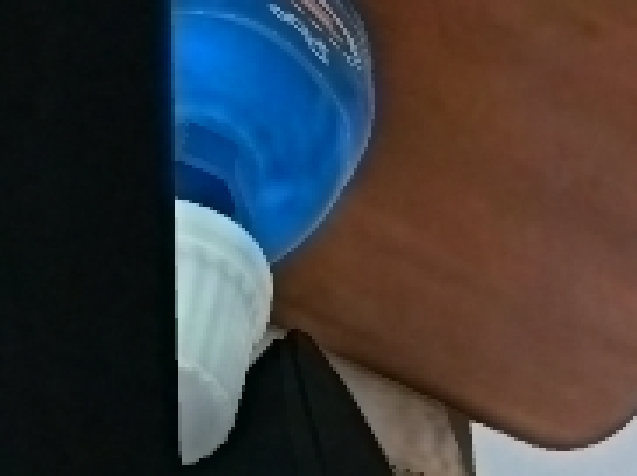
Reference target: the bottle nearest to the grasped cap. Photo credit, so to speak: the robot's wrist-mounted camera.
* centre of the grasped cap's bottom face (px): (167, 275)
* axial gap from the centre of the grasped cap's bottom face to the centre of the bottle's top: 21.8 mm
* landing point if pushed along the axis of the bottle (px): (184, 206)
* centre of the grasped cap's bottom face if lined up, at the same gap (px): (161, 287)

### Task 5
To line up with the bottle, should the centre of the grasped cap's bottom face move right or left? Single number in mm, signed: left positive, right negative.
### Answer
+0.3

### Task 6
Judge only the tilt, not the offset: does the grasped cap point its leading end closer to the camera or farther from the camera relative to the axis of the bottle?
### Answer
closer

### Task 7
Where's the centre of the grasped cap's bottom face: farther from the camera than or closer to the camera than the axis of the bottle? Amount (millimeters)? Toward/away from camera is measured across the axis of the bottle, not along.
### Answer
closer, 1.9 mm

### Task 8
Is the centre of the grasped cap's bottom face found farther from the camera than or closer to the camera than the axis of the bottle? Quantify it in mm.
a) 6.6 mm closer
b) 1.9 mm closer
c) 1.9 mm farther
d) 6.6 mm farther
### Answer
b
